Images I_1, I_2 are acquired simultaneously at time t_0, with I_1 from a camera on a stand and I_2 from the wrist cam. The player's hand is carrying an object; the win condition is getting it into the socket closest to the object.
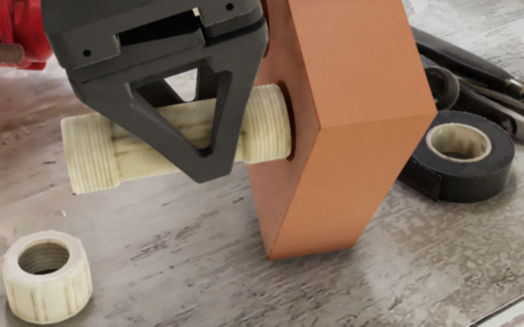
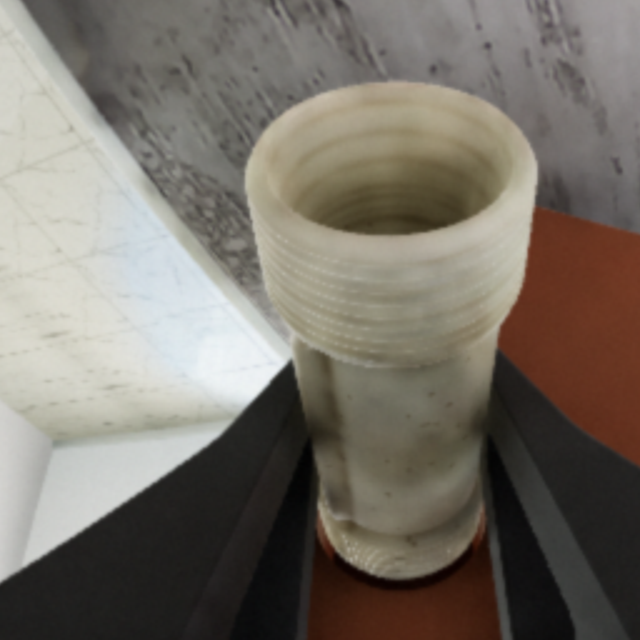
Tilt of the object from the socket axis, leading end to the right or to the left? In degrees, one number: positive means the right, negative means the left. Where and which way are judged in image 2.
-1
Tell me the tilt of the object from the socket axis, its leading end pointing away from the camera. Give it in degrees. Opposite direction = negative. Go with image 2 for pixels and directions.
-3
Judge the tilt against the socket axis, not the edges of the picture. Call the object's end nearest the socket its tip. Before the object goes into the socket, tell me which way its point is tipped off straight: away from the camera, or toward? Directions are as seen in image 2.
Toward
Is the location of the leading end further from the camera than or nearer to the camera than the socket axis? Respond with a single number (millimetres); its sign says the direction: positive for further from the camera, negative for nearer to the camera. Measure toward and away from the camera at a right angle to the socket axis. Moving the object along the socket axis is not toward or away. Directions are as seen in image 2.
0
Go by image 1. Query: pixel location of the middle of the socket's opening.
x=284, y=120
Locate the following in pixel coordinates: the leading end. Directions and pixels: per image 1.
x=282, y=120
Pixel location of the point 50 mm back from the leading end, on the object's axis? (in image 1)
x=160, y=140
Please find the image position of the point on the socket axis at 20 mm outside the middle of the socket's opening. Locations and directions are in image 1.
x=236, y=126
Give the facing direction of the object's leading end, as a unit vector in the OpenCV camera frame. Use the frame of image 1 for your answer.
[0.97, -0.17, 0.15]
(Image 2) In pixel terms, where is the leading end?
x=401, y=510
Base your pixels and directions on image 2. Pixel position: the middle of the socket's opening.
x=400, y=512
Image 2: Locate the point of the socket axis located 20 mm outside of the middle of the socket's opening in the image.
x=398, y=473
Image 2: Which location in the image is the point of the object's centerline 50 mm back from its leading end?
x=397, y=365
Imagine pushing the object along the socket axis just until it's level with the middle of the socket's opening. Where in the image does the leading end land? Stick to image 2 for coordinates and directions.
x=401, y=512
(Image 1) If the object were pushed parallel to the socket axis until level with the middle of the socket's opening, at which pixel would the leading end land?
x=284, y=120
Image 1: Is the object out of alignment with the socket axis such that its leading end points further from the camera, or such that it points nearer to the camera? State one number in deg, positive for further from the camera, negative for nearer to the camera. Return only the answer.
-3
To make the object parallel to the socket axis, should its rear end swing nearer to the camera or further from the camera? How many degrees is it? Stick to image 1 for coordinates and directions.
Nearer, 3°
